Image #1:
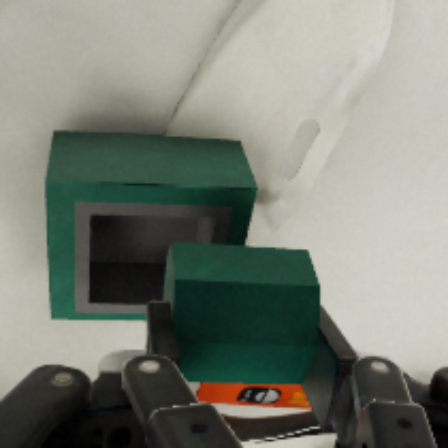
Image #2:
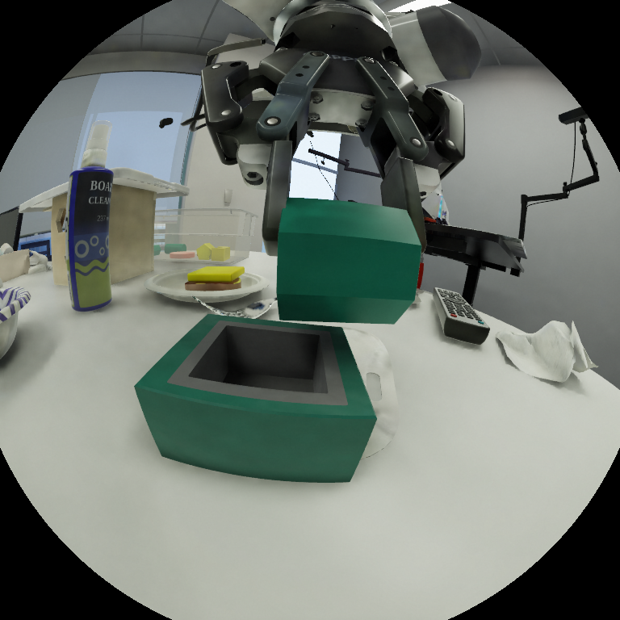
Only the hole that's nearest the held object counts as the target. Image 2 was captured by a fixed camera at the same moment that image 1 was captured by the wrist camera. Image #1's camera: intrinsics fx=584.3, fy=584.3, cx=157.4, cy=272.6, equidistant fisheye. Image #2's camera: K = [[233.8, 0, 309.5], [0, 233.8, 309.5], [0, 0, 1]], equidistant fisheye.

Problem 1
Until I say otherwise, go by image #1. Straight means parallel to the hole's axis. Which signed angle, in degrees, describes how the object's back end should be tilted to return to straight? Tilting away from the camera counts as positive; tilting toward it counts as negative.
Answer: +2°

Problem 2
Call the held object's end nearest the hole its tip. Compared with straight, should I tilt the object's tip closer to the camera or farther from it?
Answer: Closer to the camera.

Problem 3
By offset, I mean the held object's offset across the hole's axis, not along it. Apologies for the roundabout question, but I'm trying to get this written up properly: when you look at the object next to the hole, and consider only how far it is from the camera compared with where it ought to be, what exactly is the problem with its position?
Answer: It's too close to the camera

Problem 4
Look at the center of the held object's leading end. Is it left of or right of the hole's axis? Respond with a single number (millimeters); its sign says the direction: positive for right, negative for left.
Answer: 25

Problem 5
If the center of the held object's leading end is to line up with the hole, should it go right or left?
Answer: Left

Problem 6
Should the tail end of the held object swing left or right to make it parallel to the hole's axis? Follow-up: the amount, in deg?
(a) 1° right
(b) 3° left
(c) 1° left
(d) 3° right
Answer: d

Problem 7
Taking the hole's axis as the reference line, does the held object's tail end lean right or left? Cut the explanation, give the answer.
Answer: Left

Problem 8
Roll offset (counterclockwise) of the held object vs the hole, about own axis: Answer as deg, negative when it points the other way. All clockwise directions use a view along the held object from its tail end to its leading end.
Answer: 1

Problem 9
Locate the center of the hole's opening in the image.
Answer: (148, 263)

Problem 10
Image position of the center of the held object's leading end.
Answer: (227, 272)

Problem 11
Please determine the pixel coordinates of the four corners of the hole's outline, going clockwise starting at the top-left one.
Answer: (90, 214), (215, 218), (199, 305), (88, 303)

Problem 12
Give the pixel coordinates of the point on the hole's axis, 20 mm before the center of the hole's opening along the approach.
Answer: (152, 304)

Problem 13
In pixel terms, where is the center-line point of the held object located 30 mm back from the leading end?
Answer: (238, 340)

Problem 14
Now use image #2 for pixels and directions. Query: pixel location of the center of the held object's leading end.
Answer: (336, 315)

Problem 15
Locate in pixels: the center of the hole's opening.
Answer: (265, 352)

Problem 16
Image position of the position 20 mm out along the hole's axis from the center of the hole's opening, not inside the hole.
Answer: (267, 297)

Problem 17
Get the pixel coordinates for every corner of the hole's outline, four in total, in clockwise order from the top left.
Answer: (226, 325), (319, 334), (328, 393), (187, 376)

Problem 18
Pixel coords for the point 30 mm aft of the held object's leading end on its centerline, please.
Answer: (342, 231)

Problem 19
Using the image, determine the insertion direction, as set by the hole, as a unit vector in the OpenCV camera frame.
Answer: [-0.11, 0.94, 0.31]

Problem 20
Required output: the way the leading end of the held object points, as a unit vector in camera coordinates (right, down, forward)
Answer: [-0.06, 0.96, 0.29]

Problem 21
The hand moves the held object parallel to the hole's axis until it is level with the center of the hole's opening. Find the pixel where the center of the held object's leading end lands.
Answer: (330, 347)

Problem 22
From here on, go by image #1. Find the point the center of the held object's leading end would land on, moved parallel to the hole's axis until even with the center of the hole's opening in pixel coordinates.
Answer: (221, 245)
